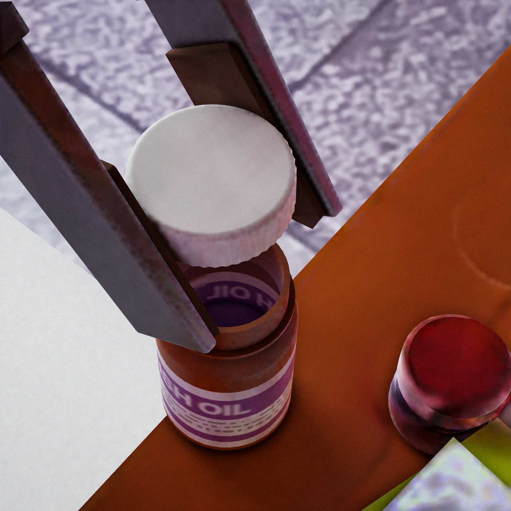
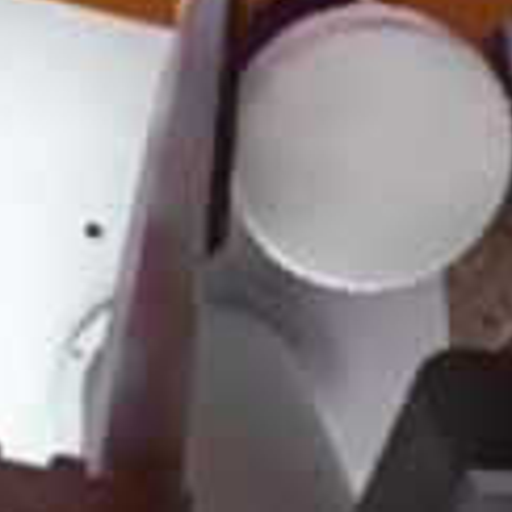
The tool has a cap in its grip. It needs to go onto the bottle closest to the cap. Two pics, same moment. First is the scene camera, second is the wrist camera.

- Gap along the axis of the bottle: 30.5 mm
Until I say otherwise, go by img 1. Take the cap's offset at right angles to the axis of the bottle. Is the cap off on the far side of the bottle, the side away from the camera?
Yes
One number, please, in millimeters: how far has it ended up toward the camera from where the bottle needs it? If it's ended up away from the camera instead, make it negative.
-2.4 mm
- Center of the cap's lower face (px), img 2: [361, 137]
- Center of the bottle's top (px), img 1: [225, 275]
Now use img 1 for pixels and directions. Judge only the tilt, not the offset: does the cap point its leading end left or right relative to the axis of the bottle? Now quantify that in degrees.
1.2° right
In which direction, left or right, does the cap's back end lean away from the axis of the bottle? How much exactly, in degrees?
1.2° left
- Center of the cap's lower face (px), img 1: [212, 197]
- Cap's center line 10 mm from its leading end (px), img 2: [377, 159]
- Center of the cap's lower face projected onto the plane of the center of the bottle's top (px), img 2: [316, 90]
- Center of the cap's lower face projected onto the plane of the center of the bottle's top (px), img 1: [213, 267]
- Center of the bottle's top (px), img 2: [322, 68]
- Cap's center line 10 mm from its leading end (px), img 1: [210, 170]
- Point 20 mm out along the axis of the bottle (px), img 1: [225, 231]
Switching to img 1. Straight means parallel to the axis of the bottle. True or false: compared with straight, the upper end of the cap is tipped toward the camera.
False
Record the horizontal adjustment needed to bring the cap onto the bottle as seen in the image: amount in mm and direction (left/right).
2.9 mm right
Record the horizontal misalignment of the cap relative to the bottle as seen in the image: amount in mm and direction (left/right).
2.9 mm left
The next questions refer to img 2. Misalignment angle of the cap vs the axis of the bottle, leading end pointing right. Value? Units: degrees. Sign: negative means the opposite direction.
1.3
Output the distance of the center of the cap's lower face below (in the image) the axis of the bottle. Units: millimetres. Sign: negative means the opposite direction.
3.6
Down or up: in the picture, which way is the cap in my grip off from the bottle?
down
